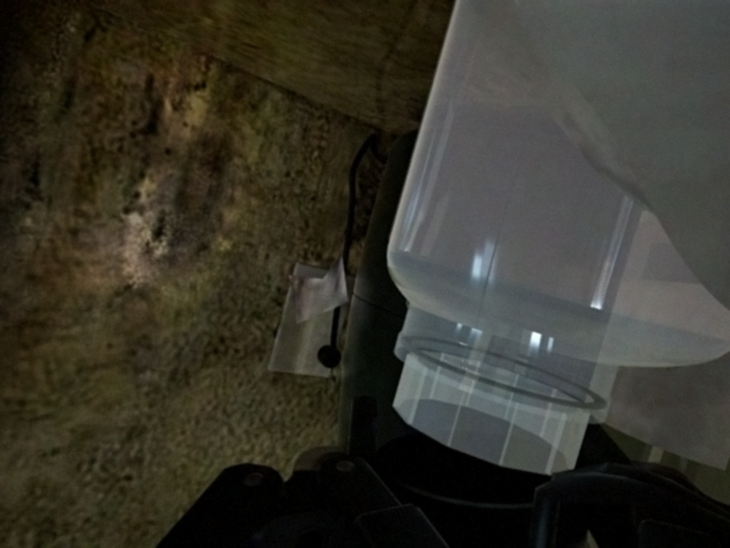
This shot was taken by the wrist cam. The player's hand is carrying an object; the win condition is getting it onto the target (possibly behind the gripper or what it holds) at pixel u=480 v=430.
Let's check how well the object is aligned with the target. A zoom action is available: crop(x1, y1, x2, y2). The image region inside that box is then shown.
crop(280, 148, 680, 548)
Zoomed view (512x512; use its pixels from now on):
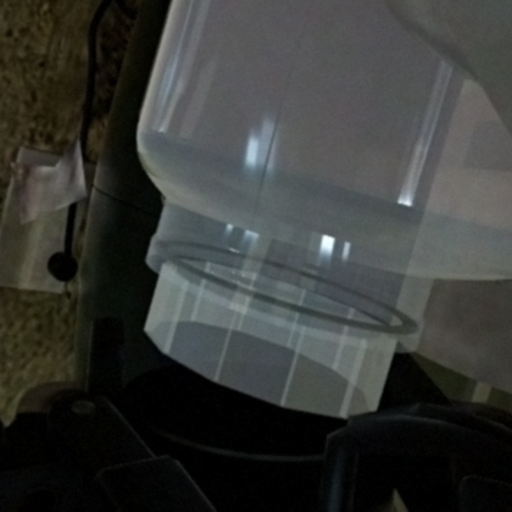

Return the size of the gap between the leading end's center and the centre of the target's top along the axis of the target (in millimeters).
7.5 mm

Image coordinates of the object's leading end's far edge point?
(261, 362)

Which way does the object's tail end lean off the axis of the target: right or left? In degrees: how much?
Right, 14°

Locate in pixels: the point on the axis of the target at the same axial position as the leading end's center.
(246, 395)

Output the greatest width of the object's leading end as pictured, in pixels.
279 px

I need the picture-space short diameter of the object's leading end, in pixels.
98 px

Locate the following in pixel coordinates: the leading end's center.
(252, 401)

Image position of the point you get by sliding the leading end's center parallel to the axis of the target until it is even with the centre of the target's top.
(262, 367)

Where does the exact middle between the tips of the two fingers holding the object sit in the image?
(236, 353)

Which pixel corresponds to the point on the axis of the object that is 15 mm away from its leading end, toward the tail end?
(250, 473)

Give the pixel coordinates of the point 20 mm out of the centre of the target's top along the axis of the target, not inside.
(230, 451)

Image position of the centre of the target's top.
(256, 361)

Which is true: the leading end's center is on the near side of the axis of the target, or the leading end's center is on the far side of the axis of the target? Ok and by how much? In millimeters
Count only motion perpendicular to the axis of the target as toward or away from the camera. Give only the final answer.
Near side, 2.5 mm

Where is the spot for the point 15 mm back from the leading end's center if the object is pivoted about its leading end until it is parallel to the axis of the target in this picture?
(232, 470)
